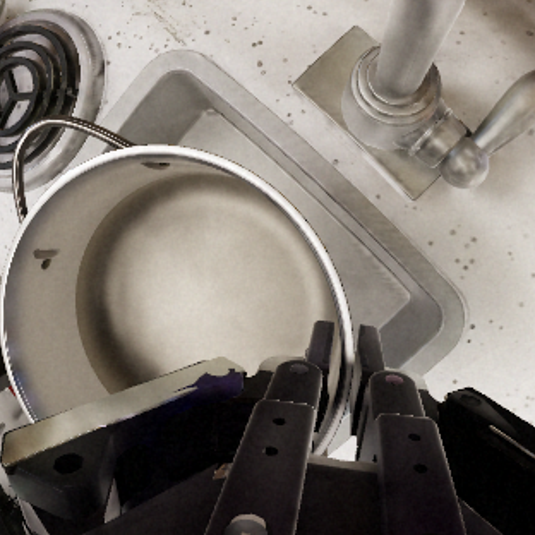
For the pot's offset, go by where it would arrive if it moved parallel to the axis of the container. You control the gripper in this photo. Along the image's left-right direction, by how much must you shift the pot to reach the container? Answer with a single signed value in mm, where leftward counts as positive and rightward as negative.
+13.5 mm
